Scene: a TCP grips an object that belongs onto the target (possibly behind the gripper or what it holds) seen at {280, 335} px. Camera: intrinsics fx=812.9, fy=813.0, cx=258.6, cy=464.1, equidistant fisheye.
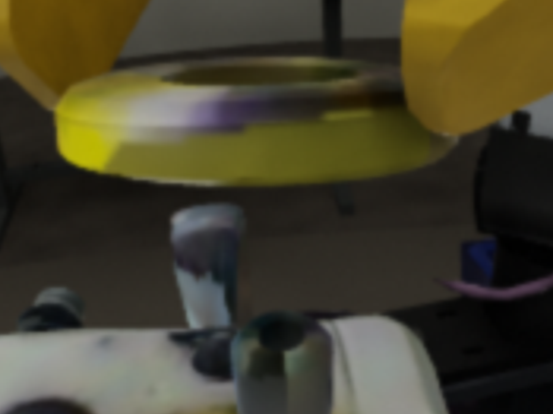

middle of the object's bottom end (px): [263, 133]
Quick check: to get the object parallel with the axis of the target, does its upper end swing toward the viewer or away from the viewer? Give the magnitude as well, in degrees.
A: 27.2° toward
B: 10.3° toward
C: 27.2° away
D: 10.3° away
B
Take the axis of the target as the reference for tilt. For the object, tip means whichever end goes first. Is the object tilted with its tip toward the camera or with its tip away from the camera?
It's tilted 10.3° with its tip toward the camera.
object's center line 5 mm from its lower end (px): [263, 80]
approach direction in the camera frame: [0.07, 0.69, 0.72]
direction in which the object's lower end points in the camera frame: [-0.01, 0.81, 0.59]
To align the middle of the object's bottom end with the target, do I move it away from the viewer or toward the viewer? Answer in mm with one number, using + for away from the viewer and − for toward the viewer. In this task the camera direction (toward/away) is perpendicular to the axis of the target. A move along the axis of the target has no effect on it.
0.1
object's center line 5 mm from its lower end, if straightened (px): [259, 82]
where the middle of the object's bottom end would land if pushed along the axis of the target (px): [277, 336]
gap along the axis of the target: 23.5 mm
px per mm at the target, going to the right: 9.3
